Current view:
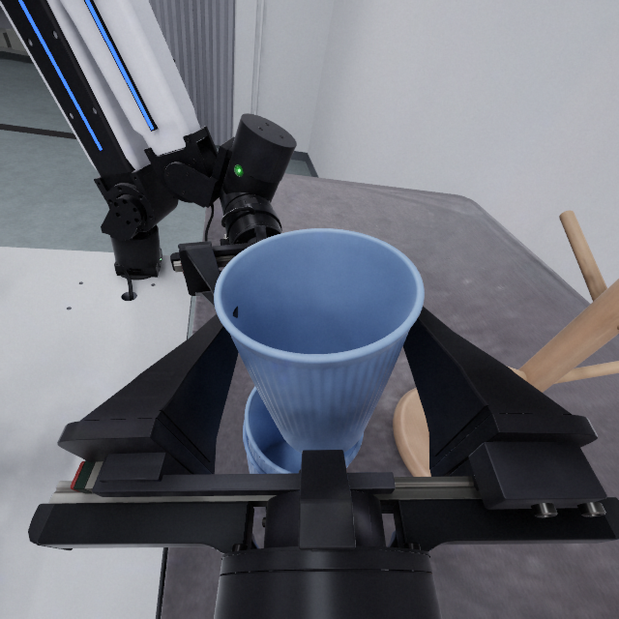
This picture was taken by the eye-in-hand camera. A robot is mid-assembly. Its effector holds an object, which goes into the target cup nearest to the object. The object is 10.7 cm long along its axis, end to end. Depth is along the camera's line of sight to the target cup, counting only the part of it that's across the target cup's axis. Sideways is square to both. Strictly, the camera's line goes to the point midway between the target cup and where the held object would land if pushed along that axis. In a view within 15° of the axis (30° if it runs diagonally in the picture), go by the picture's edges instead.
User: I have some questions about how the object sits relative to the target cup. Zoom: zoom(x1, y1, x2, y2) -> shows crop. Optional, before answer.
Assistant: zoom(200, 280, 520, 600)
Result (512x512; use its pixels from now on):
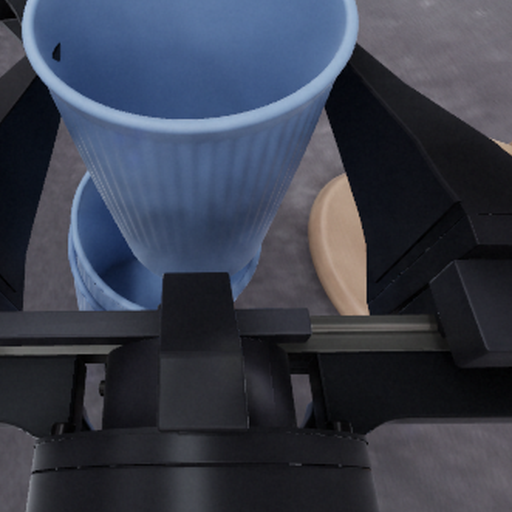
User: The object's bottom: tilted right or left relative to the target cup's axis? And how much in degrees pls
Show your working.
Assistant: Bottom at [194, 214]
50 mm back along its center line: [191, 137]
If it were straight, that would be at [226, 140]
The difference has a component of 33.5 px left
At about 3.08 px/mm, that's 33.5 / 3.08 = 10.9 mm
Its upper end leans asin(10.9 / 50) = 13° that way, so its bottom points right
=> 13° right
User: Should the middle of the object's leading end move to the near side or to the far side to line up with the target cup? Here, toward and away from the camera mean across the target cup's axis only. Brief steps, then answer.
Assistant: Bottom at [194, 214], target cup at [169, 215]
Gap along the axis ≈ 17.6 mm
Pushed straight in, it lands at [185, 235]
Its miss has a component of 11.2 px to the near side
Scale that way ≈ 2.17 px/mm
Offset = 11.2 / 2.17 = 5.2 mm
=> Far side
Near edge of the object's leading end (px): [169, 282]
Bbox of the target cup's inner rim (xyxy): [78, 141, 255, 311]
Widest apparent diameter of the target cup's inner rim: 184 px
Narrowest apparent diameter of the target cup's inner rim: 166 px
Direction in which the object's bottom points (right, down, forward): [0.04, 0.73, 0.68]
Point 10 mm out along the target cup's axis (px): [173, 203]
